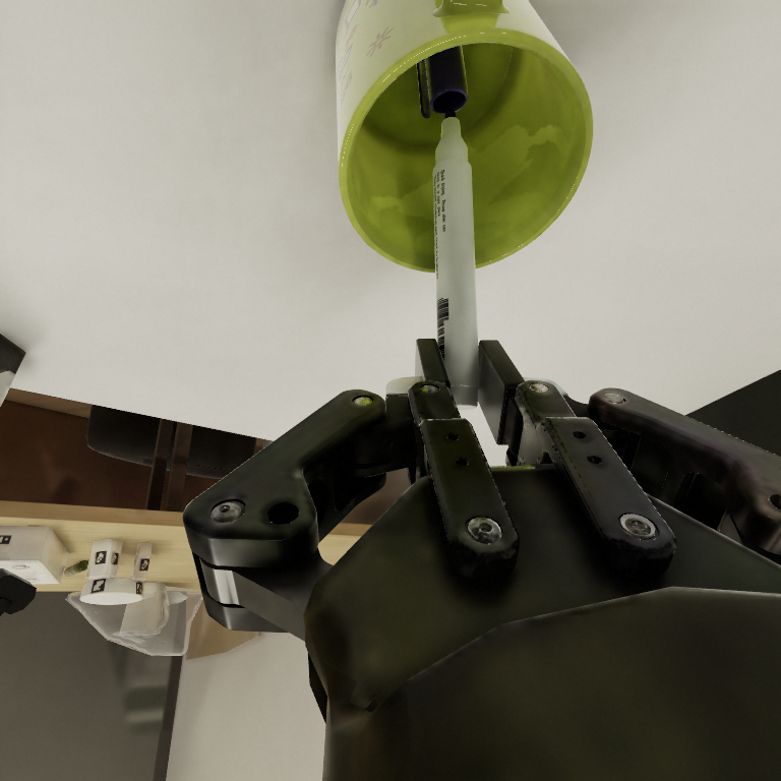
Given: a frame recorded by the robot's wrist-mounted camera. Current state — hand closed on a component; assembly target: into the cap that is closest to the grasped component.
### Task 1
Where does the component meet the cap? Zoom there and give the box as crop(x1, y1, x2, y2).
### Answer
crop(400, 60, 510, 170)
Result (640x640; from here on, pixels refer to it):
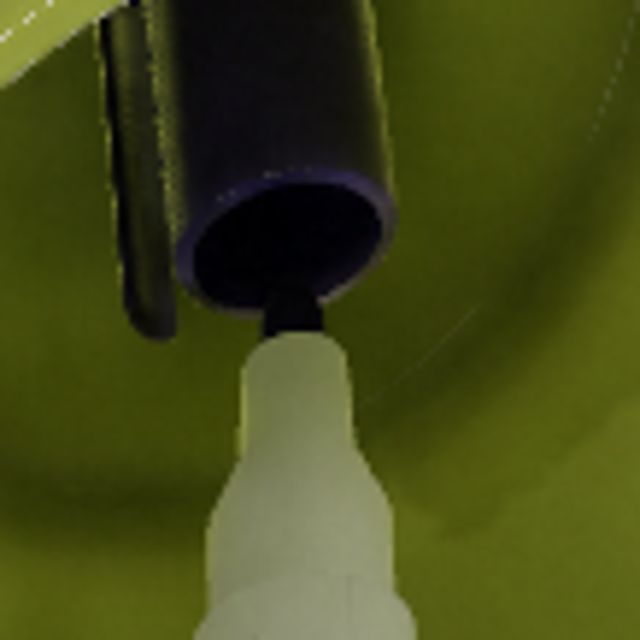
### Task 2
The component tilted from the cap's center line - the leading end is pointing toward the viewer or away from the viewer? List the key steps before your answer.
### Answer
Leading end at (291, 275)
20 mm back along its center line: (299, 533)
If it were straight, that would be at (325, 555)
The difference has a component of 23.3 px toward the viewer
At about 7.75 px/mm, that's 23.3 / 7.75 = 3.0 mm
Its rear end leans asin(3.0 / 20) = 9° that way, so its leading end points away from the viewer
=> away
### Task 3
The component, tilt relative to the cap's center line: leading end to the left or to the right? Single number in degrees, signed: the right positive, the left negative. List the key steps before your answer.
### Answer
Leading end at (291, 275)
20 mm back along its center line: (299, 533)
If it were straight, that would be at (325, 555)
The difference has a component of 23.4 px to the left
At about 14.91 px/mm, that's 23.4 / 14.91 = 1.6 mm
Its rear end leans asin(1.6 / 20) = 5° that way, so its leading end points to the right
=> 5
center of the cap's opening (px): (286, 248)
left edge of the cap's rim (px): (192, 271)
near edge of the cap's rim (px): (278, 186)
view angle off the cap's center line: 57 degrees
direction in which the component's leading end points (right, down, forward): [0.00, -0.98, 0.18]
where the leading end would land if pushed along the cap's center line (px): (287, 246)
